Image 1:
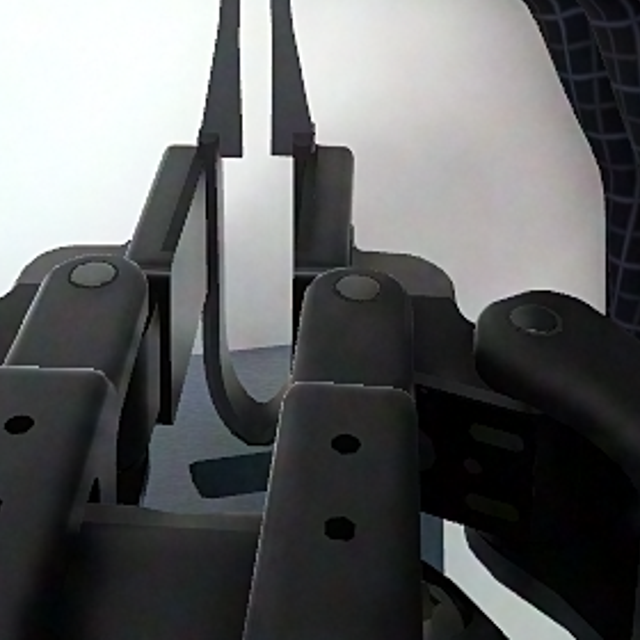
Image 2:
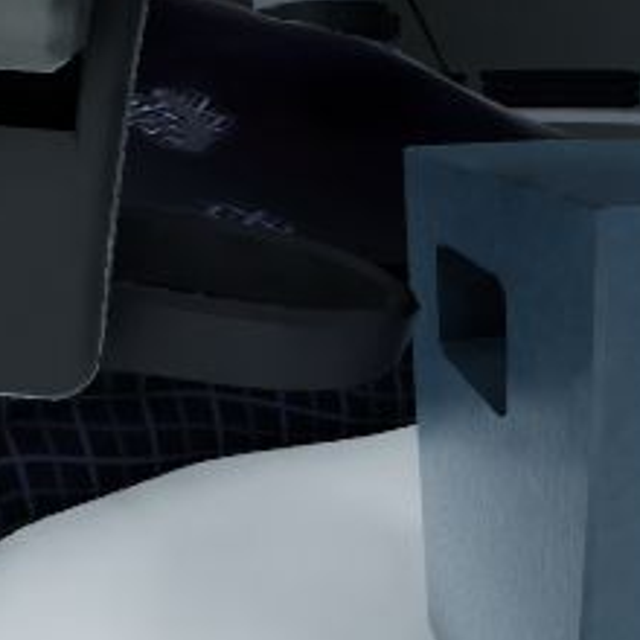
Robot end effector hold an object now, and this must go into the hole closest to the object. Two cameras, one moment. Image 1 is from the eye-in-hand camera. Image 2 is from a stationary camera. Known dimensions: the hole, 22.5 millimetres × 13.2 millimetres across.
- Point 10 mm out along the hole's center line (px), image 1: (261,407)
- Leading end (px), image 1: (260,431)
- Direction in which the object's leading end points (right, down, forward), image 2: [0.89, 0.12, 0.43]
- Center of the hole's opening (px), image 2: (468,322)
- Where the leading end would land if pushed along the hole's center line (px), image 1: (260,472)
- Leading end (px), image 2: (406,327)
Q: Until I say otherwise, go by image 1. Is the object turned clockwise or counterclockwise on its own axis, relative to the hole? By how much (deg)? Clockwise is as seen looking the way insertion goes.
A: 19.9° clockwise
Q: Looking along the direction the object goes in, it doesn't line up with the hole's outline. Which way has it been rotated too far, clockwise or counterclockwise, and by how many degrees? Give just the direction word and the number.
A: clockwise 19.9
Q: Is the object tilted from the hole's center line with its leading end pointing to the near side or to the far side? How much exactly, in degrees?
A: 19.1° to the far side
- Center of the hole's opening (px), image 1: (261,471)
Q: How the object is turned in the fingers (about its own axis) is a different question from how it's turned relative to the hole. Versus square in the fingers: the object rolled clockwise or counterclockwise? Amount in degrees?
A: 0.6° clockwise
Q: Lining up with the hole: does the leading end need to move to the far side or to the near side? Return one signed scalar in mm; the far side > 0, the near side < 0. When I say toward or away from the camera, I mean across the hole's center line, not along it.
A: 0
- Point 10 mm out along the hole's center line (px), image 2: (368,334)
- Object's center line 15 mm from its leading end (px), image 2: (254,301)
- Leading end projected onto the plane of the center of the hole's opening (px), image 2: (468,320)
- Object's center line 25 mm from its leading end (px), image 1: (258,297)
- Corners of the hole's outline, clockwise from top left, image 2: (434,237), (506,283), (508,426), (439,351)
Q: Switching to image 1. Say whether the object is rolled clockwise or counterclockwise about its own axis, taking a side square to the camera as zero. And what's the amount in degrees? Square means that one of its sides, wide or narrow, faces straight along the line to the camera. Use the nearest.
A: 6.2° clockwise
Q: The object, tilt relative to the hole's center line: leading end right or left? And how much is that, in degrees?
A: 0.3° right
